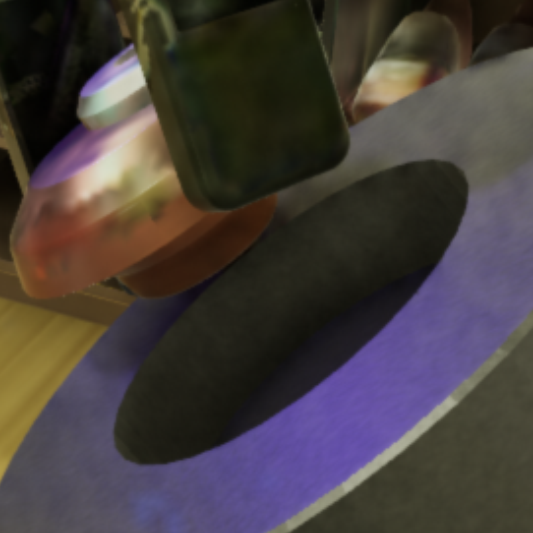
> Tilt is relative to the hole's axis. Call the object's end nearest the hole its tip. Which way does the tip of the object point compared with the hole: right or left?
Left

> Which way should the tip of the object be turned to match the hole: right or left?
Right

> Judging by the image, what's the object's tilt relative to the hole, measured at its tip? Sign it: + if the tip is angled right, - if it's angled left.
-4°

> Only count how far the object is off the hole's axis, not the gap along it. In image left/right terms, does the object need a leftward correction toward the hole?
No

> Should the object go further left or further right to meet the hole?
right

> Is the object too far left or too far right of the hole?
left

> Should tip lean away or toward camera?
toward

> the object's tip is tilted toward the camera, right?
no

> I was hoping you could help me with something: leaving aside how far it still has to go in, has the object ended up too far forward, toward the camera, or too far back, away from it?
back

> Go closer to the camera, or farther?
Closer.
